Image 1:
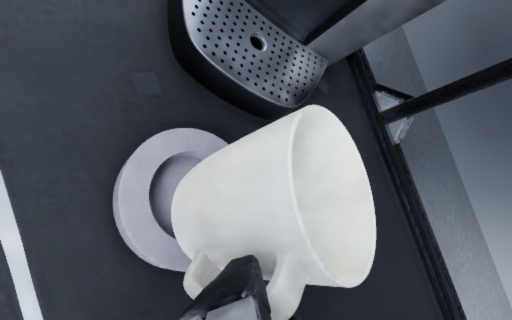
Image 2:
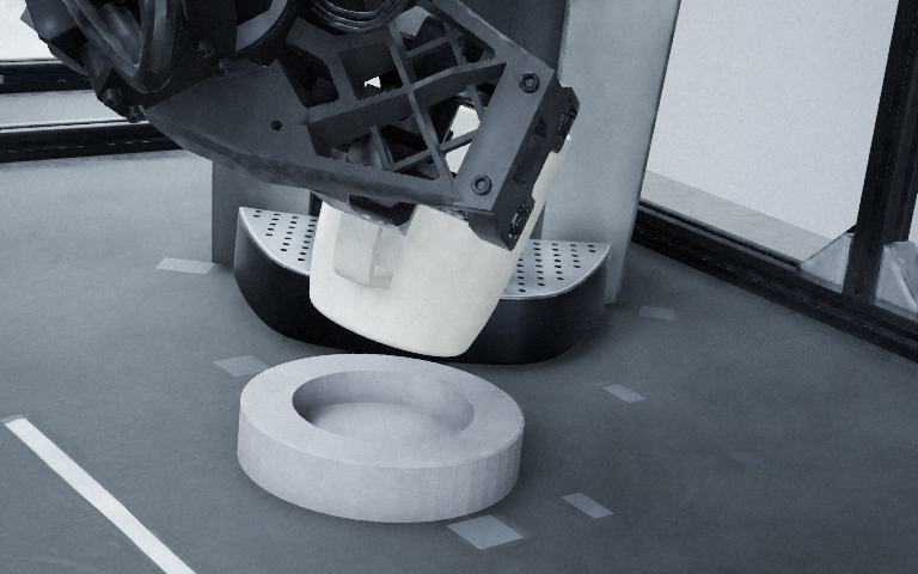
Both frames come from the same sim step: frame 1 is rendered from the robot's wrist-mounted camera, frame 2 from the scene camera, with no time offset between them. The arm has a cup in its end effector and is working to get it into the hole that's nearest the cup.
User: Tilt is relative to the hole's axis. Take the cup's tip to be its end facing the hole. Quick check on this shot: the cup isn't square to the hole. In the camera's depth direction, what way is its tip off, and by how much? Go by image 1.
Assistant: Toward the camera, 15°
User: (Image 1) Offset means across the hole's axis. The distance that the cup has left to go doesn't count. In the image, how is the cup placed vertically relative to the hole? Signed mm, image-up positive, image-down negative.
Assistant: -15.7 mm
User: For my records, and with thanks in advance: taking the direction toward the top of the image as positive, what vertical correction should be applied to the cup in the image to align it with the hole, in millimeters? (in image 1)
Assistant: +15.7 mm
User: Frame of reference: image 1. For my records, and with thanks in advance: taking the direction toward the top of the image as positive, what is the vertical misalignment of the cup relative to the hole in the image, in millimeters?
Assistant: -15.7 mm
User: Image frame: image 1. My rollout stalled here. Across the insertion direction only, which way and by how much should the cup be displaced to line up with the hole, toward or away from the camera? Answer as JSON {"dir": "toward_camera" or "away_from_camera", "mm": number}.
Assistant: {"dir": "away_from_camera", "mm": 12.0}
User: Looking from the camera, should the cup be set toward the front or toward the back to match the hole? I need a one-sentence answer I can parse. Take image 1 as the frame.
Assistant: It should be set toward the back.
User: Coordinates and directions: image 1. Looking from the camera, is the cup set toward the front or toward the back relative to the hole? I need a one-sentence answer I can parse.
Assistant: It is set toward the front.
